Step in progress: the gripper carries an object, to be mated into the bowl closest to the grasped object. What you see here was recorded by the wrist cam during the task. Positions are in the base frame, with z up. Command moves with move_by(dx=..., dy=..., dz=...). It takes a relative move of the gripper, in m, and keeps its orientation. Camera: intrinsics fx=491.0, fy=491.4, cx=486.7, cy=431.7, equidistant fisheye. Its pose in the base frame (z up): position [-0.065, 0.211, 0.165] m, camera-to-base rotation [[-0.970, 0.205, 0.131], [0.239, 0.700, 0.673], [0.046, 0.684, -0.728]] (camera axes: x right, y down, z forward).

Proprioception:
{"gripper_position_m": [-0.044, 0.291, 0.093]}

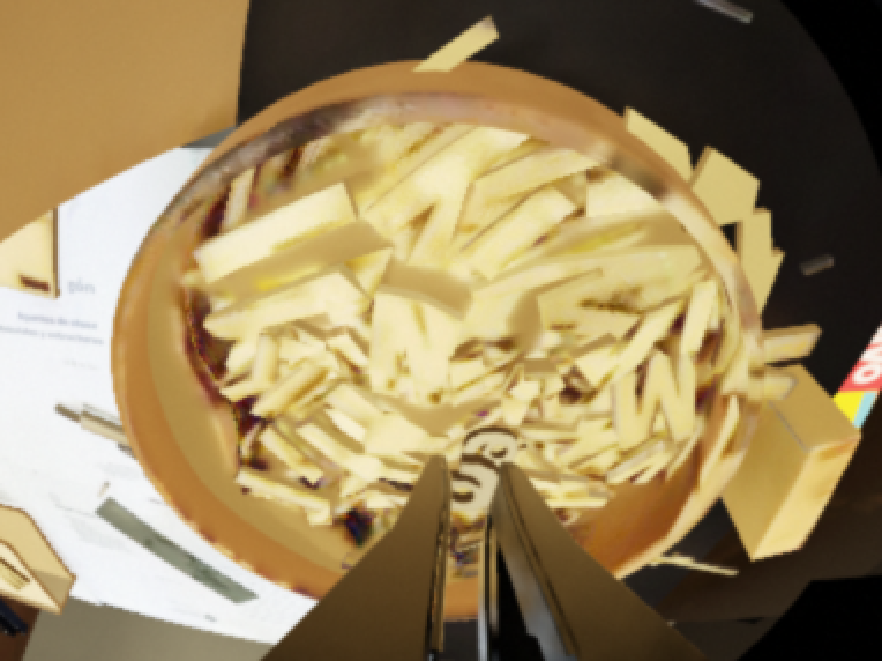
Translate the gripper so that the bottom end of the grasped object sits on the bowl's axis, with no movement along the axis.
move_by(dx=0.008, dy=-0.003, dz=0.000)

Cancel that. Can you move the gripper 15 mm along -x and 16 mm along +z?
move_by(dx=-0.015, dy=0.000, dz=0.016)
